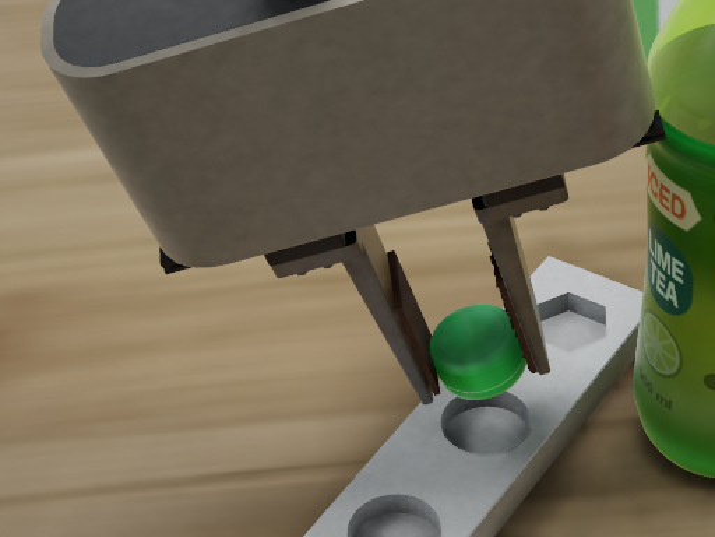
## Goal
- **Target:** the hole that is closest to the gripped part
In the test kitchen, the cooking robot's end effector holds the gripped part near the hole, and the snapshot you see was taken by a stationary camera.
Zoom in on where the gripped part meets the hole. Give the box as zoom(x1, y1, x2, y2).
zoom(350, 250, 590, 490)
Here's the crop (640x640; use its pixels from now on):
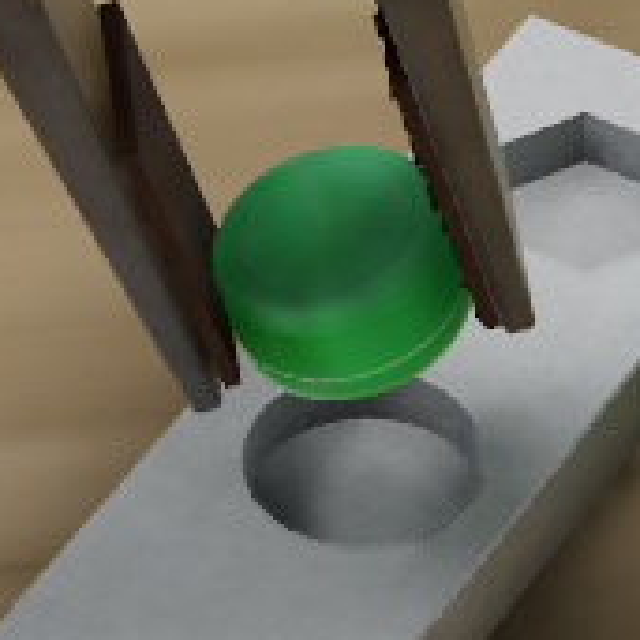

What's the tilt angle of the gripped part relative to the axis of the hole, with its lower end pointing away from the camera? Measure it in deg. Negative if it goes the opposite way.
+2
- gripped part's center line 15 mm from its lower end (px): x=325, y=228
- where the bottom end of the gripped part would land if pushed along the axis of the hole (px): x=365, y=471
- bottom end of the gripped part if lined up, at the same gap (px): x=355, y=294
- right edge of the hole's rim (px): x=484, y=451
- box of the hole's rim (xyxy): [242, 369, 483, 546]
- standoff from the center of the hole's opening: 29 mm

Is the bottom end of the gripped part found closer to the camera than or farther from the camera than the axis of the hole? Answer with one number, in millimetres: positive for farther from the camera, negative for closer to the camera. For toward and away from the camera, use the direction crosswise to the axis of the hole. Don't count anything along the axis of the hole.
-3
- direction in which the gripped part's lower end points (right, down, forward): [0.31, 0.69, 0.66]
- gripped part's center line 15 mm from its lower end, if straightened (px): x=354, y=221
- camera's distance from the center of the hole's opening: 65.3 cm
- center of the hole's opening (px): x=362, y=456

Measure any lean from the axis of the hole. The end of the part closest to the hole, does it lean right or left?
It leans right.

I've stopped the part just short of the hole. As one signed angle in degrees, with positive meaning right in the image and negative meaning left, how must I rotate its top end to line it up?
14°
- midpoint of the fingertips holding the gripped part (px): x=348, y=284
